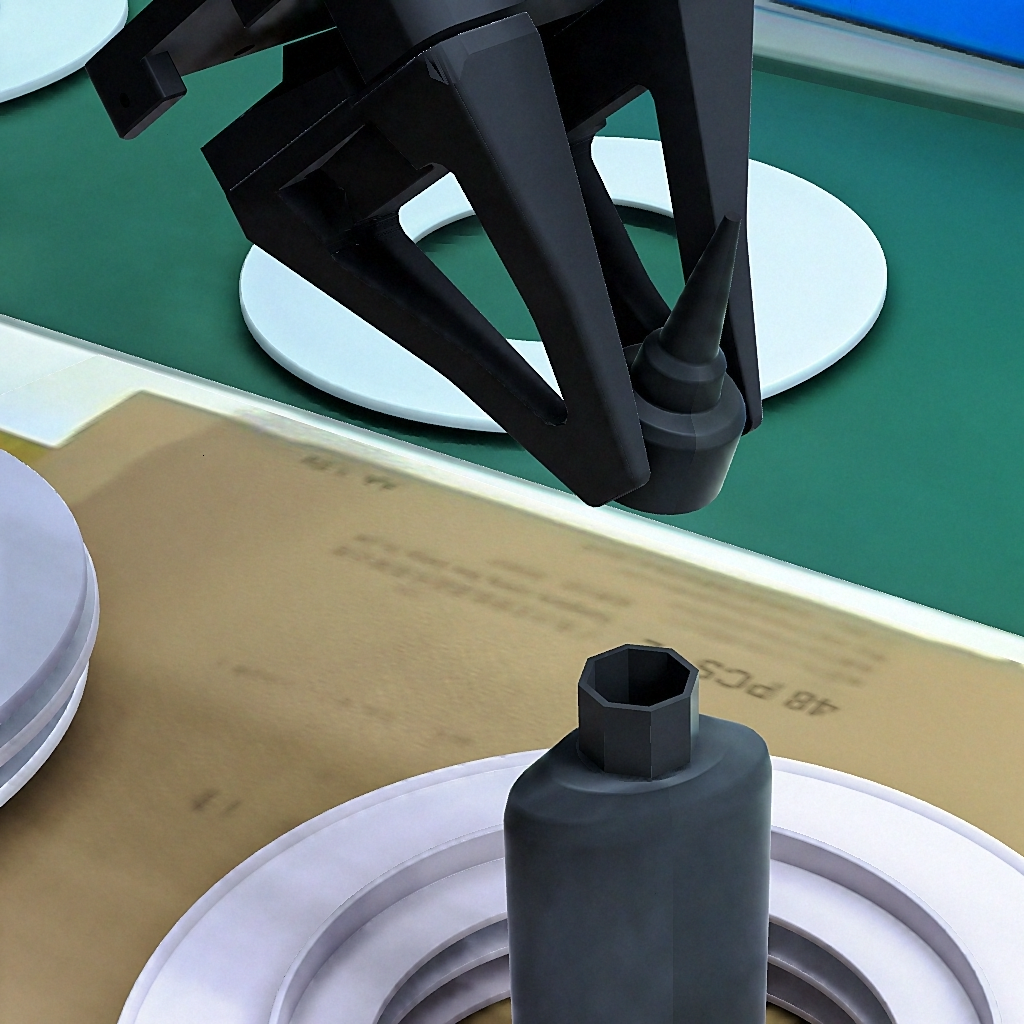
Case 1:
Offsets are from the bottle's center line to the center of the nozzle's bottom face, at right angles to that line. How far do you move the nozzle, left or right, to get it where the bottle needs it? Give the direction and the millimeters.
1.7 mm left
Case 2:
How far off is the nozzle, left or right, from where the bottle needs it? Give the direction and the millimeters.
1.7 mm right
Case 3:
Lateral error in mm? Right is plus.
1.7 mm
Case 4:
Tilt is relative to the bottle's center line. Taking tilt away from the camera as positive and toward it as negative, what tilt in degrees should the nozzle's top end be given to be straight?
+10.7°
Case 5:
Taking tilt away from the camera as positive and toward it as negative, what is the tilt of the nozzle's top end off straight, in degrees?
-10.7°
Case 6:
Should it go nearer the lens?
Yes
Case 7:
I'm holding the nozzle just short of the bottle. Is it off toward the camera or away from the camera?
It's off away from the camera.
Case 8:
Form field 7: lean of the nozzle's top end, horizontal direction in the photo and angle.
Right, 15.0°
